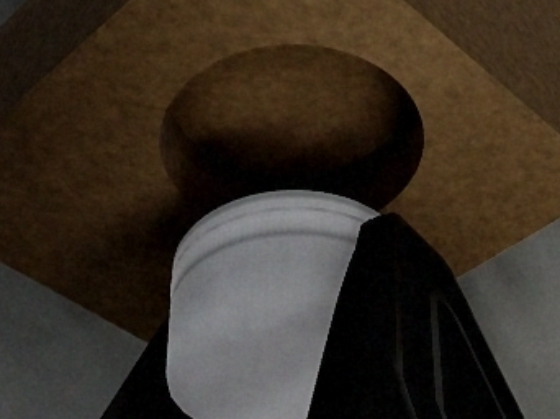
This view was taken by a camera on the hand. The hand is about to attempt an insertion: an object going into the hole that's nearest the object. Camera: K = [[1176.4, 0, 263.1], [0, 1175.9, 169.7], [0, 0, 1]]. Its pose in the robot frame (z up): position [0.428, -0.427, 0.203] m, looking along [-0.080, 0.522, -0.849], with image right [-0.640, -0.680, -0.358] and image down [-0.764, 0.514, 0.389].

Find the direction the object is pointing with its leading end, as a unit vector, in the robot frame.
[0.49, 0.00, -0.87]

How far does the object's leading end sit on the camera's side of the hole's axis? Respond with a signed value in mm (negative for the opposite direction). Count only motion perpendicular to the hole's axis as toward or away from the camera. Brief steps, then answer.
Leading end at x=292, y=271, hole at x=291, y=147
Gap along the axis ≈ 12.2 mm
Pushed straight in, it lands at x=291, y=205
Its miss has a component of 58.5 px farther from the camera
Scale that way ≈ 5.01 px/mm
Offset = 58.5 / 5.01 = 11.7 mm
Final answer: -11.7

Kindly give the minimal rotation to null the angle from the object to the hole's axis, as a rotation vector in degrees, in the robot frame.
[0, 0, 0]

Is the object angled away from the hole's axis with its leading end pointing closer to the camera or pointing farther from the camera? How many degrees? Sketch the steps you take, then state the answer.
Leading end at x=292, y=271
20 mm back along its center line: x=295, y=395
If it were straight, that would be at x=294, y=395
The difference has a component of 0.1 px farther from the camera
At about 4.58 px/mm, that's 0.1 / 4.58 = 0.0 mm
Its rear end leans asin(0.0 / 20) = 0° that way
Final answer: 0°

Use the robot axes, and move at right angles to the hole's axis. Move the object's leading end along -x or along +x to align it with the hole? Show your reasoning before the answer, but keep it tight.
Move right ≈ 0.2 mm, along [-0.62, -0.70, -0.34]
Move farther from the camera ≈ -11.7 mm, along [-0.61, 0.71, -0.34]
x: 0.2 × -0.62 + -11.7 × -0.61 = 7.0 mm
Final answer: +x

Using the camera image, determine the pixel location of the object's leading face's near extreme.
x=290, y=188

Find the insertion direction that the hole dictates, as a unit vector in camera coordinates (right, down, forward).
[0.00, -0.71, 0.70]
